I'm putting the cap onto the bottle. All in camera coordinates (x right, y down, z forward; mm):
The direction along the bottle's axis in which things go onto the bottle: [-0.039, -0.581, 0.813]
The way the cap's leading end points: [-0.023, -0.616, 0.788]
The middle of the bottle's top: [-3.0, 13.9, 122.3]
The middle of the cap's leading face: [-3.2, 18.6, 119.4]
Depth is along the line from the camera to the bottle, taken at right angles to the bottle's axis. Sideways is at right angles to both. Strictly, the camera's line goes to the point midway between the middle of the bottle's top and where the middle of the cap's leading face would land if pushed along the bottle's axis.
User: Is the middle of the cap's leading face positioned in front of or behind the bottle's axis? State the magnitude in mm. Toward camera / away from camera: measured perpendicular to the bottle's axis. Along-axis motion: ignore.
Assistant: Behind, 2.1 mm
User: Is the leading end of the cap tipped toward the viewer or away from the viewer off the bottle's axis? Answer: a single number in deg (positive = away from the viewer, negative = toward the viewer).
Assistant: -2.5
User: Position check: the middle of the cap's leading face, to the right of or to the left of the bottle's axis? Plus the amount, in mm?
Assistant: Left, 0.4 mm
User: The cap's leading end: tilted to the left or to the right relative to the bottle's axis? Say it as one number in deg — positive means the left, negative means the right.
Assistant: -0.9
